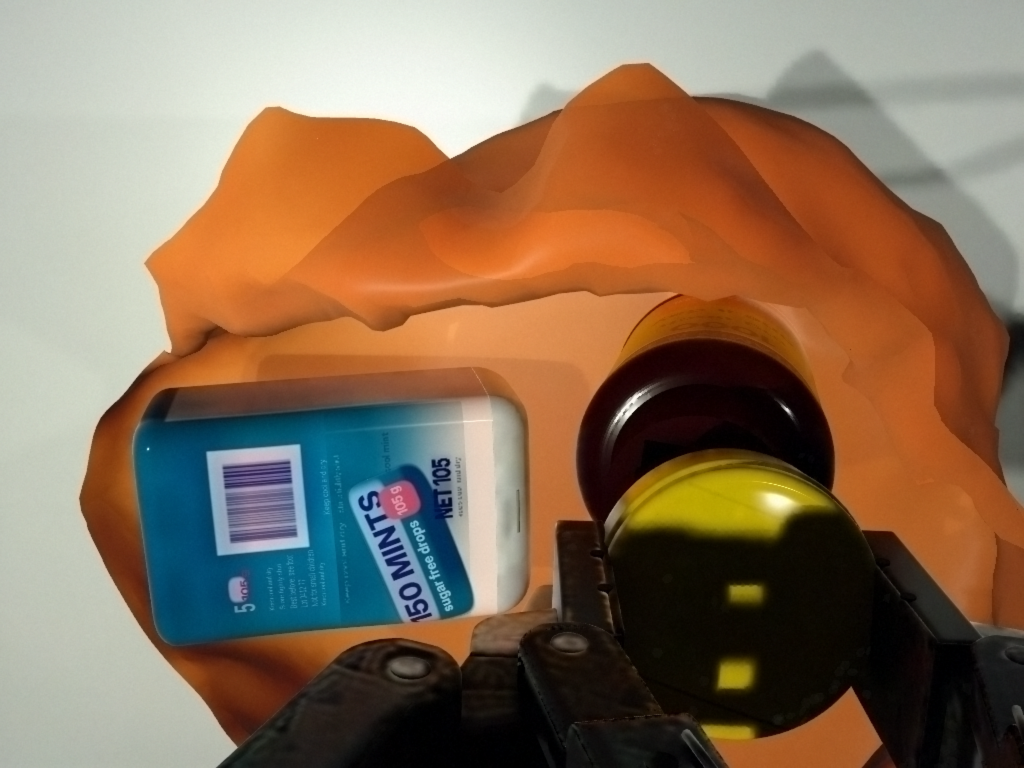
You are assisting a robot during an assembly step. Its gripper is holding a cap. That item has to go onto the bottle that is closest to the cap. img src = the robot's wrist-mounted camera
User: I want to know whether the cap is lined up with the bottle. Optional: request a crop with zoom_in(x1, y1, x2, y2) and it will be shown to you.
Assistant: zoom_in(560, 308, 1020, 768)
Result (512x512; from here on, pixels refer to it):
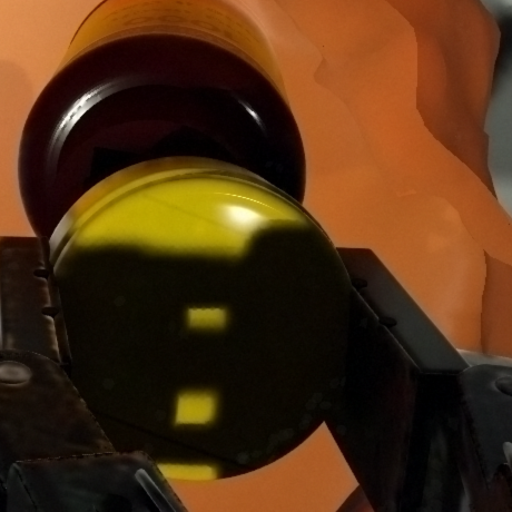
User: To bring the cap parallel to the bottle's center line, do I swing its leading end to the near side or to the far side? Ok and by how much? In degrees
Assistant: near side, 5.5°
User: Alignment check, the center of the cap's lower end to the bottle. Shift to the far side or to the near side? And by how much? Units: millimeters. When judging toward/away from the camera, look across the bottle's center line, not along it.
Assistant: near side, 2.9 mm
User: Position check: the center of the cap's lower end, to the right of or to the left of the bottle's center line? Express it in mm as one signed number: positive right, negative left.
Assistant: 5.2
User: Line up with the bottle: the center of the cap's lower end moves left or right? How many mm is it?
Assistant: left, 5.2 mm
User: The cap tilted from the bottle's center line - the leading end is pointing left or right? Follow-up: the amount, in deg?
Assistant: left, 10.4°
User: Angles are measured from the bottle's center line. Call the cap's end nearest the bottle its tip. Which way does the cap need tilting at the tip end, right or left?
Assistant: Right
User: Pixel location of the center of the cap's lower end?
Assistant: (181, 298)
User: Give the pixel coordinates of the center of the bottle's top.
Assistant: (152, 221)
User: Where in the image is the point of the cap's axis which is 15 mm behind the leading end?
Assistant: (201, 335)
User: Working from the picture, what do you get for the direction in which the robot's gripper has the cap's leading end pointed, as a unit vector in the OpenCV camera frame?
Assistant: [0.02, -0.14, 0.99]
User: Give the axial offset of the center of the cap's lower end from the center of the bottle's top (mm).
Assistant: 22.1 mm
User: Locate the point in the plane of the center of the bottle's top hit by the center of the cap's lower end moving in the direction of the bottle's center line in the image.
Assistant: (184, 243)
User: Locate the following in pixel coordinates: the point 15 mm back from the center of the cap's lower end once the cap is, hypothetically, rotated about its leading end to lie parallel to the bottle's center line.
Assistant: (178, 344)
